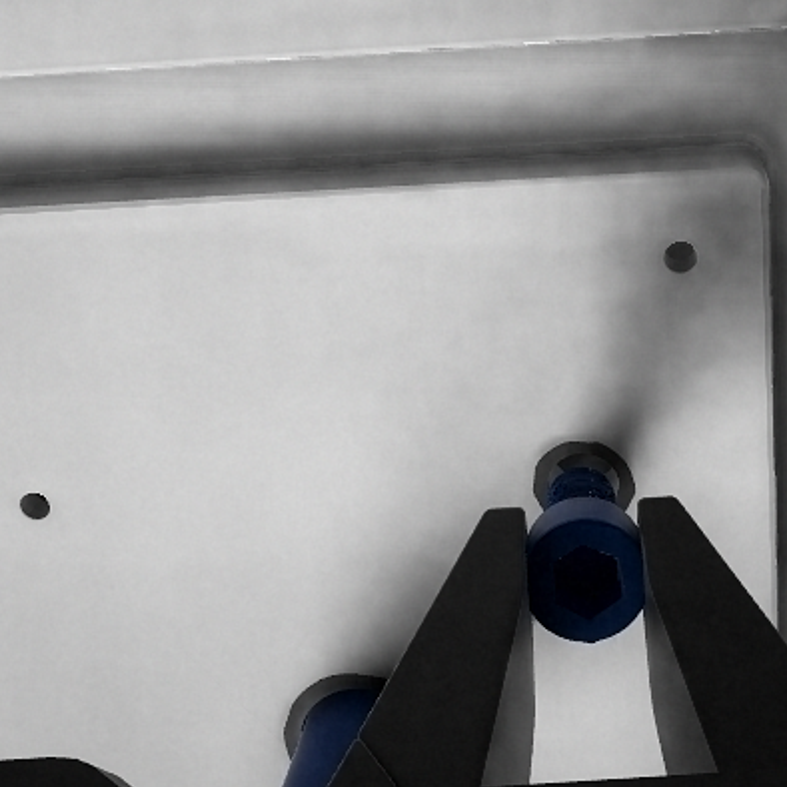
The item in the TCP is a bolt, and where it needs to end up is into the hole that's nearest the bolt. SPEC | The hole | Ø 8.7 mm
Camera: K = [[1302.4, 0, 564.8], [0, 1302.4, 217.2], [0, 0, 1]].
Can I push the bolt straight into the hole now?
Not yet. Swing the bolt's tail end 2 degrees to the left and 15 degrees further from the camera, pivoting on its leading end. Then push it straight in.
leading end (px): [581, 499]
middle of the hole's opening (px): [583, 485]
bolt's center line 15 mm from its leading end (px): [583, 539]
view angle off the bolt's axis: 17 degrees
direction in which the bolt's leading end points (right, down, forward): [0.00, -0.08, 1.00]
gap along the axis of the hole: 3.1 mm
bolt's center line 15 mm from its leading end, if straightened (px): [576, 571]
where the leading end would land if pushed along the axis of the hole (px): [581, 485]
